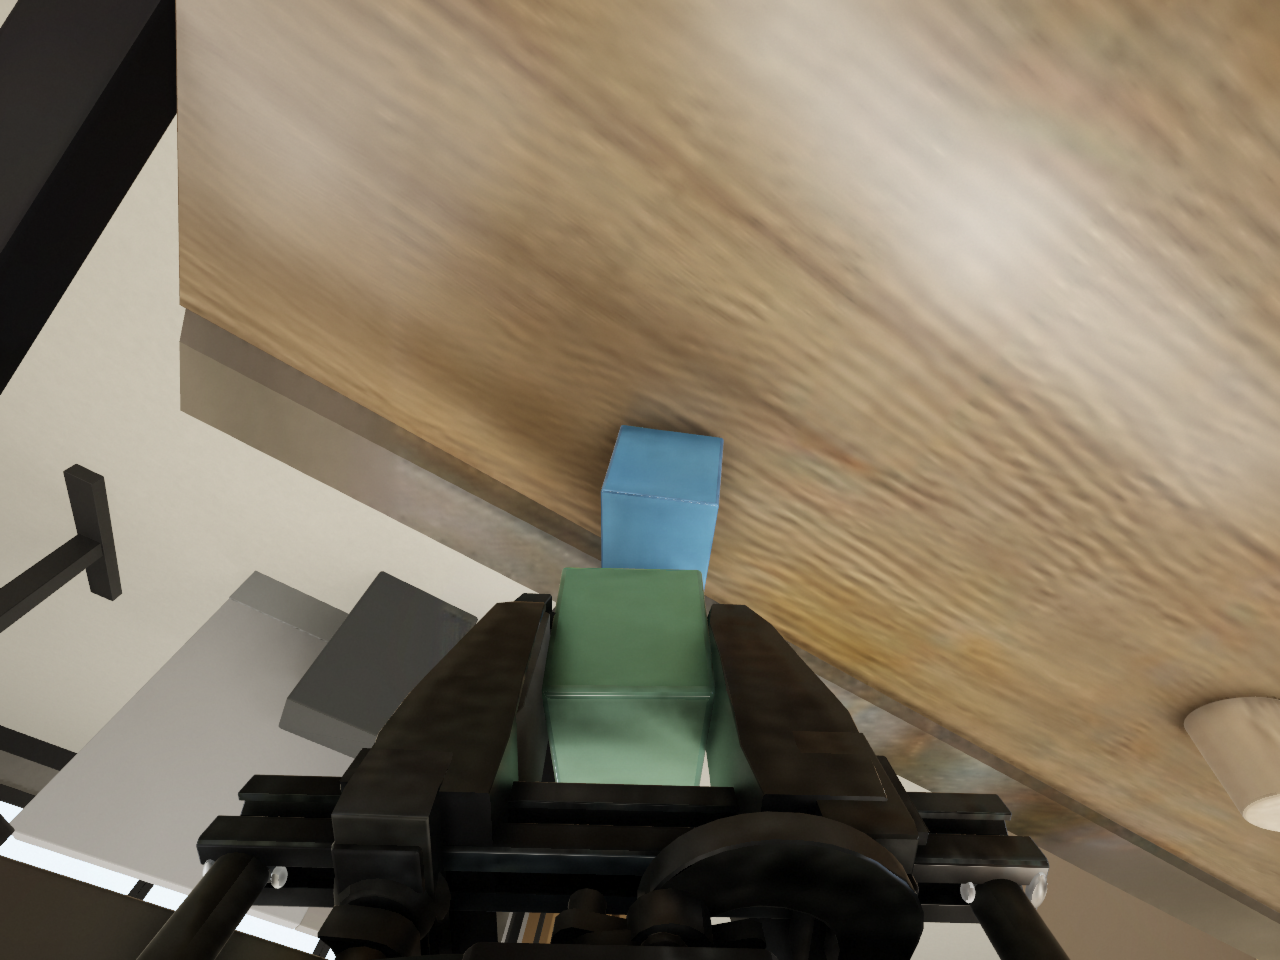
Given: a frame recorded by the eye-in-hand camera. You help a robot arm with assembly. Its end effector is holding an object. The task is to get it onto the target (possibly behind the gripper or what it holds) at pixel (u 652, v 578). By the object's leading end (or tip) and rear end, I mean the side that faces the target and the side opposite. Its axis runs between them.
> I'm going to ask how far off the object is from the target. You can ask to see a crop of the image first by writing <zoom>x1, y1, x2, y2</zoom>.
<zoom>380, 420, 920, 960</zoom>
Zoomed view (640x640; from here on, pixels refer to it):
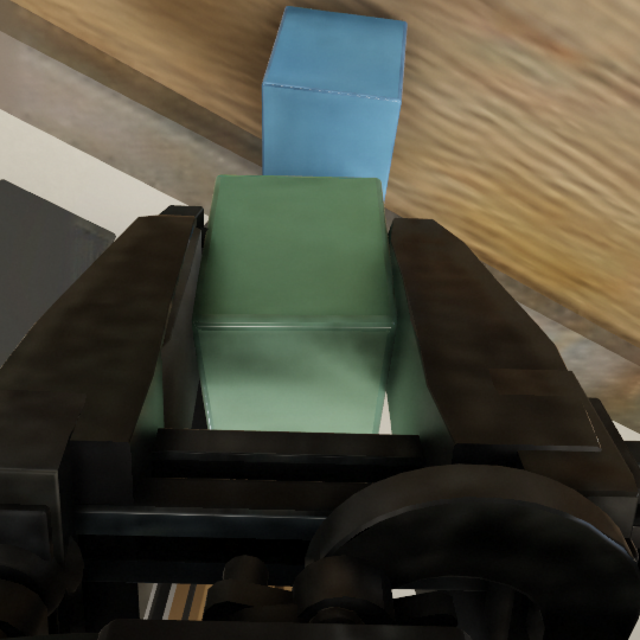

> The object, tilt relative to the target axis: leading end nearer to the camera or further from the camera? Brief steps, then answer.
If it were straight, the object would be seen about 58° from end-on
It's seen about 54° from end-on
Its rear end leans 58 - 54 = 4° nearer to the camera, so its leading end points further from the camera
Final answer: further

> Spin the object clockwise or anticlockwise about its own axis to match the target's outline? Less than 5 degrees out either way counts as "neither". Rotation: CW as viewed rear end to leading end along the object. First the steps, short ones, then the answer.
Across its leading end, its midline runs from [225, 277] to [369, 279]
Matched to the target, that would run from [225, 275] to [369, 280]
So it's rolled about 2° anticlockwise
Final answer: neither

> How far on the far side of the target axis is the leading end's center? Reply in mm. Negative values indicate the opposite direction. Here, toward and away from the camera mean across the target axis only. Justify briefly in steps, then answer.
Leading end at [297, 278], target at [323, 187]
Gap along the axis ≈ 23.3 mm
Pushed straight on, it lands at [315, 193]
Its miss has a component of 6.9 px further from the camera
Scale that way ≈ 2.77 px/mm
Offset = 6.9 / 2.77 = 2.5 mm
Final answer: +2.5

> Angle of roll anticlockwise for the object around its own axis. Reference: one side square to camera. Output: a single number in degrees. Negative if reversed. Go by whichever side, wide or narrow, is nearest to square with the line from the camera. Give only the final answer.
0
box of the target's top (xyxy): [259, 80, 404, 272]
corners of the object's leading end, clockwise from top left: [215, 172], [381, 175], [360, 358], [233, 356]
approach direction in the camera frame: [0.17, -0.61, 0.77]
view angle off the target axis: 50 degrees
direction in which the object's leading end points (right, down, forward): [0.01, -0.58, 0.81]
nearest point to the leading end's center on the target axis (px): [305, 273]
